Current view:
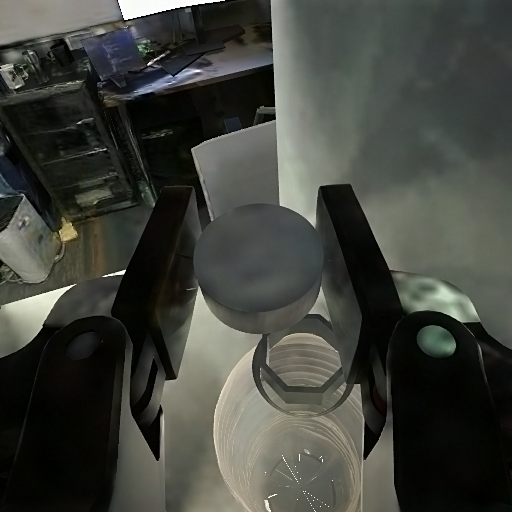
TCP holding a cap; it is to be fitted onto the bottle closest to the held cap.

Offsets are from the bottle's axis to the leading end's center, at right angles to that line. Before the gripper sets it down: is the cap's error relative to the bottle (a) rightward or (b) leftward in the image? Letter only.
b
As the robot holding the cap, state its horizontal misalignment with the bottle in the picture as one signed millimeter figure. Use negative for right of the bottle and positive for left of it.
+9.1 mm
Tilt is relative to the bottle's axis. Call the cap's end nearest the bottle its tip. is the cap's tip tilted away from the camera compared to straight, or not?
yes
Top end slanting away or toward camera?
toward
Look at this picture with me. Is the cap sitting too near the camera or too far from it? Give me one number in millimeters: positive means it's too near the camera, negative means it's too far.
-10.6 mm
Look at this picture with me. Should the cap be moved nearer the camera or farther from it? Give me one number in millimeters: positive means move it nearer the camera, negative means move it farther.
+10.6 mm
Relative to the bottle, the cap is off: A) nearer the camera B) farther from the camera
B
